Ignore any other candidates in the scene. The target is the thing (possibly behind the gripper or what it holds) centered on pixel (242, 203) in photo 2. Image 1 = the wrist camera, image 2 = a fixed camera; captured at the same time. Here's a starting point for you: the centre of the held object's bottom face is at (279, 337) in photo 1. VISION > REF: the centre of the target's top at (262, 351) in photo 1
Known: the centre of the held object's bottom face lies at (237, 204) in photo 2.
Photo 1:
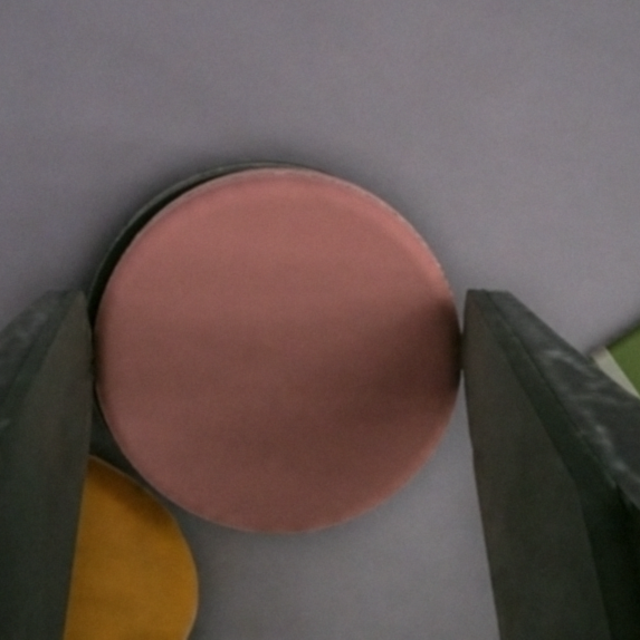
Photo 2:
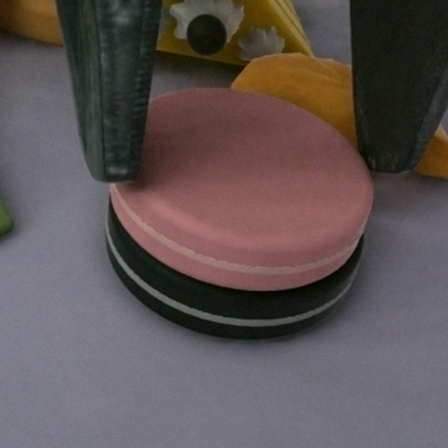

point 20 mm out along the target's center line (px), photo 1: (261, 401)
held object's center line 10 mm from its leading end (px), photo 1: (277, 361)
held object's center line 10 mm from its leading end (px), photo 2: (249, 159)
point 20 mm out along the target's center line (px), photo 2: (264, 111)
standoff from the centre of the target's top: 1.9 mm
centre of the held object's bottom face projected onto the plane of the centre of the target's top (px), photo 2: (235, 212)
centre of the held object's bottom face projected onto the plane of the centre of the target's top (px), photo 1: (279, 333)
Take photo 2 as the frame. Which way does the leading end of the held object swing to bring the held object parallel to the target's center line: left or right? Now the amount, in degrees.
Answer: right, 1 degree
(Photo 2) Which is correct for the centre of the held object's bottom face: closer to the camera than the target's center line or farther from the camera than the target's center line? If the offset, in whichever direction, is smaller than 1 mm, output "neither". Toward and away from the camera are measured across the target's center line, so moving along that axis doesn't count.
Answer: closer
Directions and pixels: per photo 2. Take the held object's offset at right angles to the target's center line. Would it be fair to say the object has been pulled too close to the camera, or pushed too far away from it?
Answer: pulled
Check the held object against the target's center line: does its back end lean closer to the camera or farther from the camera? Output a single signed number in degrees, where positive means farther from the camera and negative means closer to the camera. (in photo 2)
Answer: 1
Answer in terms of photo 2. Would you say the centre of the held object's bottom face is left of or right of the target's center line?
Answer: left
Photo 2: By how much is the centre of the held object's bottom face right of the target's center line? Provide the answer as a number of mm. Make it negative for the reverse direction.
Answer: -0.8
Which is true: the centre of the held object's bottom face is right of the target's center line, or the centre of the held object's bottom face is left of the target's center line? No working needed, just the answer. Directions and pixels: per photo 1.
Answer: right
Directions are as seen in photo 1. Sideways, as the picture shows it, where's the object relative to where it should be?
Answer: Too far right
